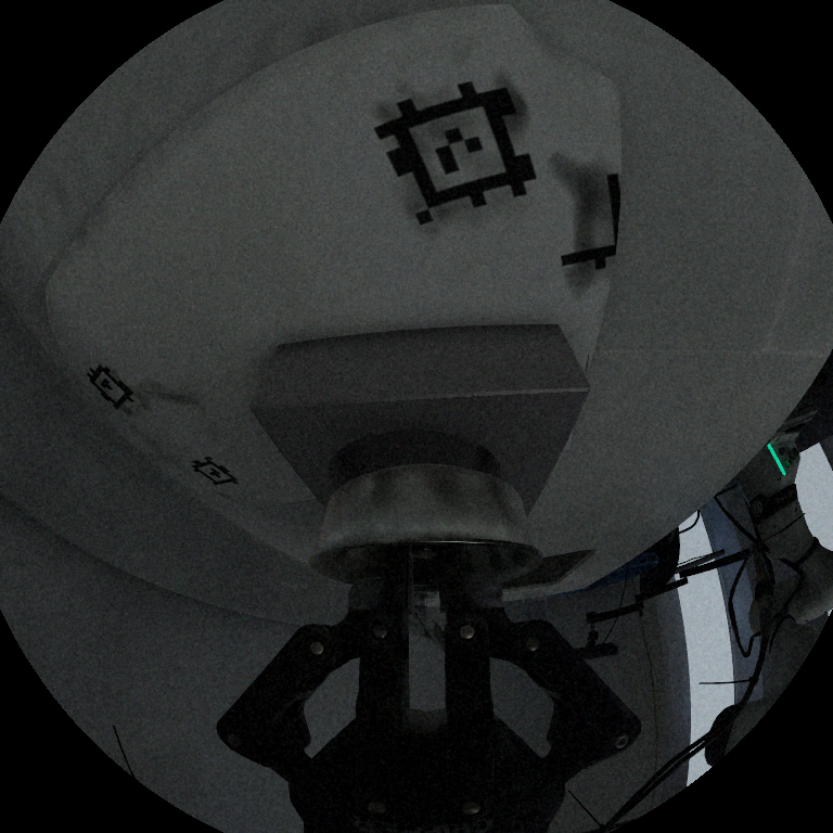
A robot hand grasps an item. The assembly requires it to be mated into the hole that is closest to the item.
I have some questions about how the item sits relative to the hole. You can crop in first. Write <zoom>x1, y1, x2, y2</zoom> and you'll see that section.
<zoom>260, 330, 610, 680</zoom>
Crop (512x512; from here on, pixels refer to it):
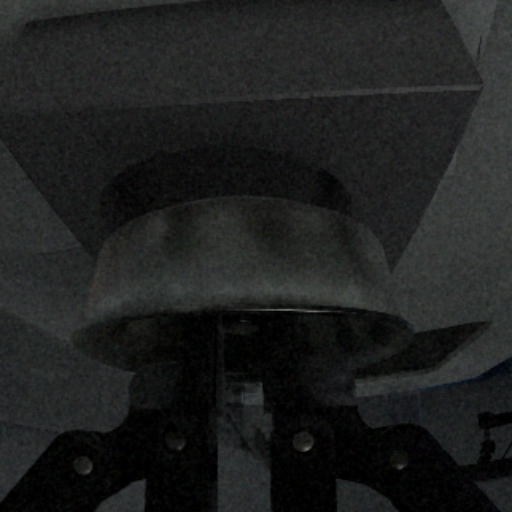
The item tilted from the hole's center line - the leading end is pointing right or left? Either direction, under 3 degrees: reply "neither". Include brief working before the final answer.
Leading end at (240, 246)
30 mm back along its center line: (242, 359)
If it were straight, that would be at (241, 359)
The difference has a component of 0.7 px right
At about 4.31 px/mm, that's 0.7 / 4.31 = 0.2 mm
Its back end leans asin(0.2 / 30) = 0° that way
Answer: neither
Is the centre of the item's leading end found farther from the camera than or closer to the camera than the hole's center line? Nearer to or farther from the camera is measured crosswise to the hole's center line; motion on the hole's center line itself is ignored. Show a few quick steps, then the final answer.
Leading end at (240, 246), hole at (225, 222)
Gap along the axis ≈ 13.6 mm
Pushed straight in, it lands at (240, 201)
Its miss has a component of 21.2 px closer to the camera
Scale that way ≈ 1.68 px/mm
Offset = 21.2 / 1.68 = 12.6 mm
Answer: Closer
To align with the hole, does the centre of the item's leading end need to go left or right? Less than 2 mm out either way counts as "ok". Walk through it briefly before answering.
Leading end at (240, 246), hole at (225, 222)
Gap along the axis ≈ 13.6 mm
Pushed straight in, it lands at (240, 201)
Its miss has a component of 14.8 px right
Scale that way ≈ 3.49 px/mm
Offset = 14.8 / 3.49 = 4.2 mm
Answer: Left
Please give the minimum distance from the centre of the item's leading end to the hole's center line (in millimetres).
13.3 mm
